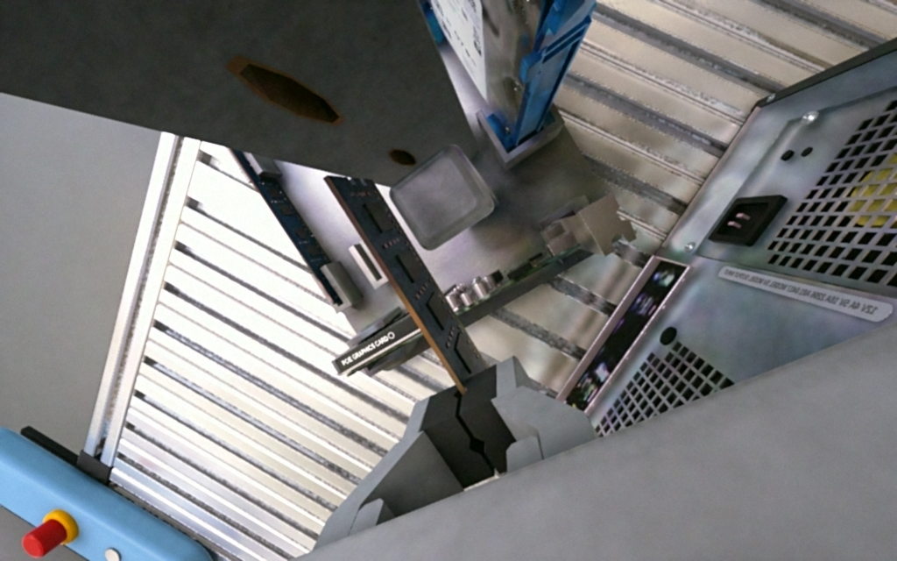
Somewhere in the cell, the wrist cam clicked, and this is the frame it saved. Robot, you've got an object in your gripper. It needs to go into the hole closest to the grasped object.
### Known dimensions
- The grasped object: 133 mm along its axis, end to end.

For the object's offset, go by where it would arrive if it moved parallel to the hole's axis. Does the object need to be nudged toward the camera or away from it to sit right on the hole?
Toward it
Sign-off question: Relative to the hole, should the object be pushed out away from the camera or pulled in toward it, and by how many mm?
In toward the camera, 14.2 mm
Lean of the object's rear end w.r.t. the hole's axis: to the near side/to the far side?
Far side
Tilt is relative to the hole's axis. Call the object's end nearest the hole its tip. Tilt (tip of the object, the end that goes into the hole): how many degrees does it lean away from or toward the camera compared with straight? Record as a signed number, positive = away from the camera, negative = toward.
-5.0°
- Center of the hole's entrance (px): (299, 100)
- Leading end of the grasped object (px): (351, 179)
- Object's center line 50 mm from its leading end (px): (449, 334)
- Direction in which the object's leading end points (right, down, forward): [-0.52, -0.84, -0.15]
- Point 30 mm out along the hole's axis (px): (374, 216)
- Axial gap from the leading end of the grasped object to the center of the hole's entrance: 15.7 mm
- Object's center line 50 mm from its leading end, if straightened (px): (452, 336)
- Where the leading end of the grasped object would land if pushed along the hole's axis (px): (318, 127)
